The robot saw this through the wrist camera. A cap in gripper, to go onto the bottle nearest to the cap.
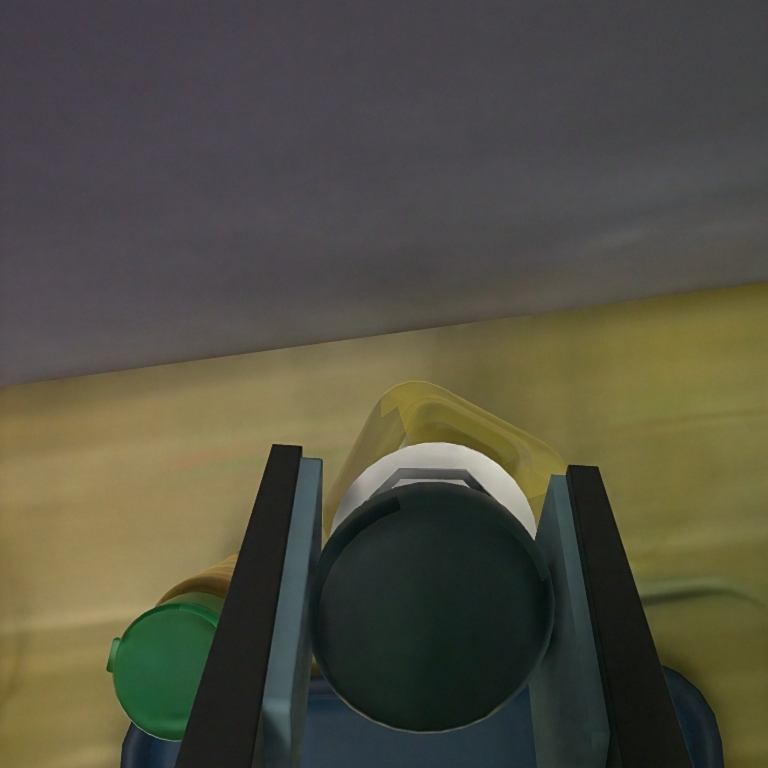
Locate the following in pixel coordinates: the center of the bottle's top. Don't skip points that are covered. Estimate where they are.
(431, 554)

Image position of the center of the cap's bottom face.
(427, 597)

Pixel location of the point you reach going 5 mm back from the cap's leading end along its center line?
(430, 607)

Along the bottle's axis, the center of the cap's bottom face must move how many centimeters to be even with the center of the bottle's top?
Hard to tell when looking along the axis: roughly 0.20 to 1.60 cm. A side view would settle it.

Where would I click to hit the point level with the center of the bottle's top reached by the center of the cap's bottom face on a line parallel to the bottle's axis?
(430, 582)

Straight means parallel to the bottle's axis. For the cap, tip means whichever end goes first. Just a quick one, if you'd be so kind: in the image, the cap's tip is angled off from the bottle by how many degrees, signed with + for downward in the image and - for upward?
-4°

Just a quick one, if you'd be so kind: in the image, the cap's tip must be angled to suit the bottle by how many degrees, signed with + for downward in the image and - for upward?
+4°

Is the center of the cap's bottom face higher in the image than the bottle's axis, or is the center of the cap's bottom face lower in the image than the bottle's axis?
Lower

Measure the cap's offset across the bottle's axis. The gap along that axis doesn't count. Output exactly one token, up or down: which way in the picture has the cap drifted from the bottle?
down
